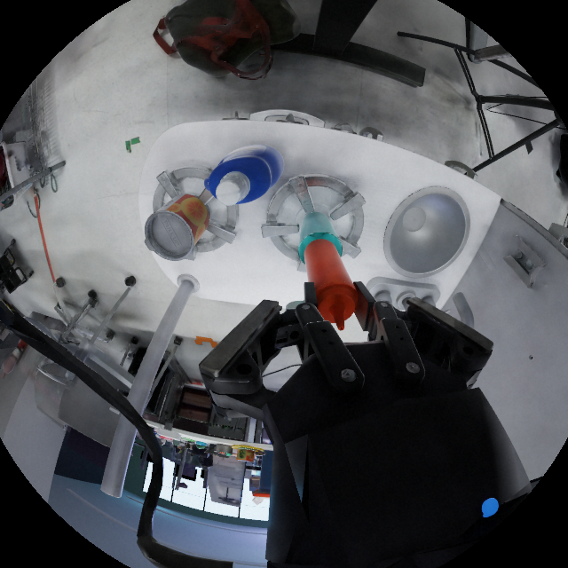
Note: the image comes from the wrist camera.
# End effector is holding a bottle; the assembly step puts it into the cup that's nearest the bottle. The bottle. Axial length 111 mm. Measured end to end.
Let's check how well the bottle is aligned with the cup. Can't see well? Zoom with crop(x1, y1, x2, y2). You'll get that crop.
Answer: crop(240, 230, 410, 400)
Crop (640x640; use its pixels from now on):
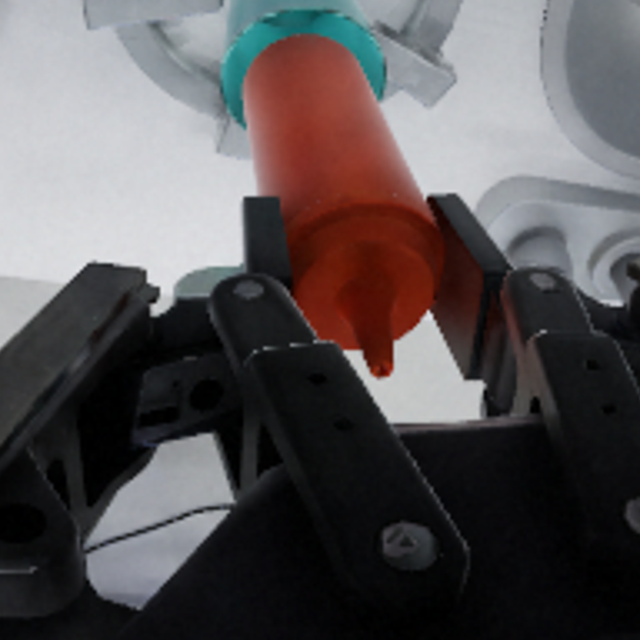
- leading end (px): [304, 91]
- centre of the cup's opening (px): [303, 81]
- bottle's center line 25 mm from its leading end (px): [317, 132]
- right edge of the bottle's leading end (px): [365, 80]
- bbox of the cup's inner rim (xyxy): [223, 10, 383, 146]
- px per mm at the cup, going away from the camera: 3.0
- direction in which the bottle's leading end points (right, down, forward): [0.01, -0.53, 0.85]
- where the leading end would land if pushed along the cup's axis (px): [302, 82]
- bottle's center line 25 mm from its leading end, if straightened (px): [312, 145]
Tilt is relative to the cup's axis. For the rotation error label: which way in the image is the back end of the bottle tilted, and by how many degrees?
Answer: Right, 4°
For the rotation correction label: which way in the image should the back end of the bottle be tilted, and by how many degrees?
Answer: Left, 4°
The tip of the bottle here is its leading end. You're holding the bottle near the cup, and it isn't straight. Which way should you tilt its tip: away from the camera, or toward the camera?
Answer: toward
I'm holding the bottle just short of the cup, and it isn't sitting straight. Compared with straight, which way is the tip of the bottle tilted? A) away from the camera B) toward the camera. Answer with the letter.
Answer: A
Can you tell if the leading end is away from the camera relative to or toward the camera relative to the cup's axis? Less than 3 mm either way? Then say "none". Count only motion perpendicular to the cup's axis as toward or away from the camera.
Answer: none
